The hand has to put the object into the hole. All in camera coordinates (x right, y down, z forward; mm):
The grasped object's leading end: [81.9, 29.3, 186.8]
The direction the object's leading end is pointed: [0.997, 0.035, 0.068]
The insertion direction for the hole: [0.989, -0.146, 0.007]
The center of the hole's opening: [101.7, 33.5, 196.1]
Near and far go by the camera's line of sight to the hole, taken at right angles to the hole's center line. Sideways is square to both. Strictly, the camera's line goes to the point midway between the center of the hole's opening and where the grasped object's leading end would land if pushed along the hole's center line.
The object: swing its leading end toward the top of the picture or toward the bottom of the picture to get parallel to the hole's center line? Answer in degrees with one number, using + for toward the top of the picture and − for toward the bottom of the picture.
9

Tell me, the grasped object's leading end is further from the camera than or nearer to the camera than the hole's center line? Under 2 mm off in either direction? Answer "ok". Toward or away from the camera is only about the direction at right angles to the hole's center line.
Nearer

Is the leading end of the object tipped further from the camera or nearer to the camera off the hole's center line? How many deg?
Further, 6°

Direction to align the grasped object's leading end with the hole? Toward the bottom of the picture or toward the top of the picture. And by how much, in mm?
Down, 4.7 mm
